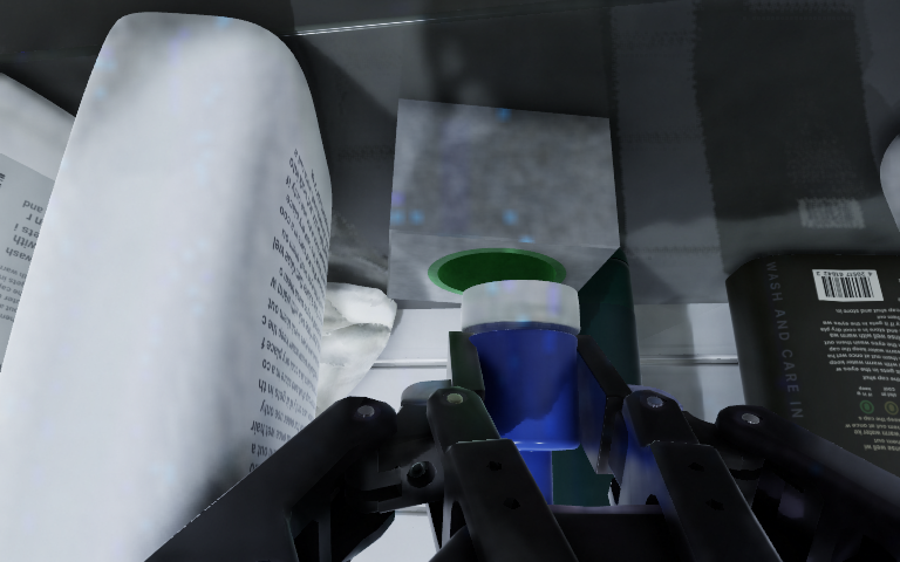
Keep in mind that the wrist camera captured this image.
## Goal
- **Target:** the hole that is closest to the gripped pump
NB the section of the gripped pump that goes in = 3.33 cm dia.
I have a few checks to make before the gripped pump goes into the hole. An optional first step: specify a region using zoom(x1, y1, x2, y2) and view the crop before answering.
zoom(370, 160, 710, 500)
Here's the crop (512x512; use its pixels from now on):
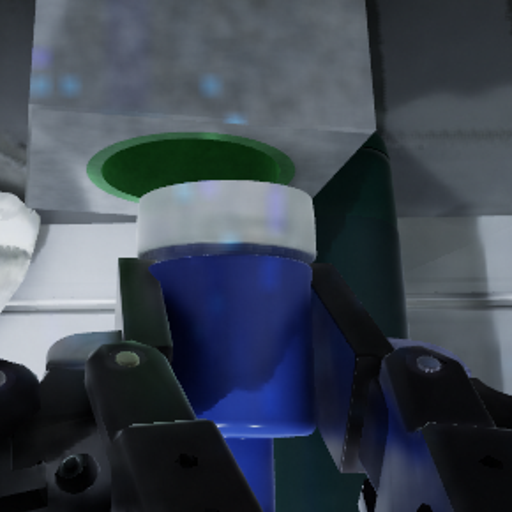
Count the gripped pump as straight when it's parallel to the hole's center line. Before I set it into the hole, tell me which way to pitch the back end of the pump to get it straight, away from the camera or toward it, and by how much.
Toward the camera by 5.1°
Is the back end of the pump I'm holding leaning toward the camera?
No.
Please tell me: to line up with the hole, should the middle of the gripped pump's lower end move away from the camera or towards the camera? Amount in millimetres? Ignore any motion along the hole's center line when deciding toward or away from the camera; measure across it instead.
0.7 mm away
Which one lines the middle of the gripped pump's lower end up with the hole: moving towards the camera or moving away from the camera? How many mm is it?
0.7 mm away
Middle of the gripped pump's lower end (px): x=224, y=203
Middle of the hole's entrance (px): x=189, y=174
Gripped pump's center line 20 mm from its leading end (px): x=226, y=309
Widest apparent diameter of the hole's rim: 178 px
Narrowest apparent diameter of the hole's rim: 65 px
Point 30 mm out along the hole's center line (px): x=190, y=327
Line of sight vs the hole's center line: 68.2°
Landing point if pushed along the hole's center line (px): x=223, y=172
